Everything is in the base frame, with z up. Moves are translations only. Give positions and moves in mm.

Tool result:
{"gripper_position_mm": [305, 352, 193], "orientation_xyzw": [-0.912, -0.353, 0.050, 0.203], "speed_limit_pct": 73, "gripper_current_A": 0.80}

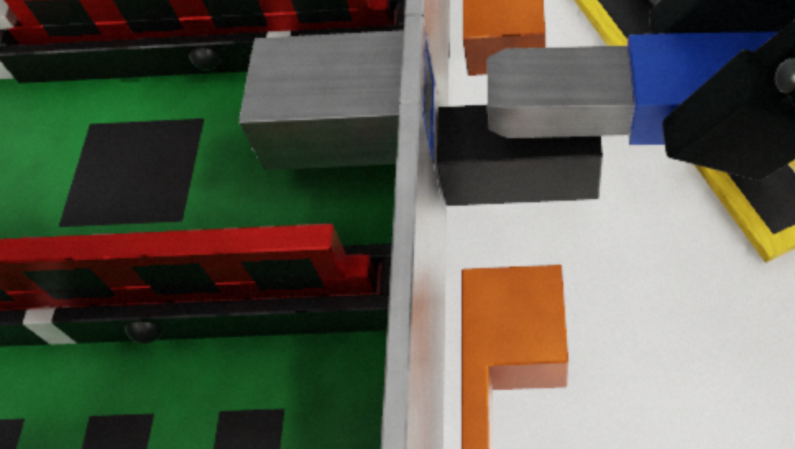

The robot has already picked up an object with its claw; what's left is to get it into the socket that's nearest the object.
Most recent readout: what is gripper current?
0.80 A
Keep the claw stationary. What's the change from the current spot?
[0, 0, 0]
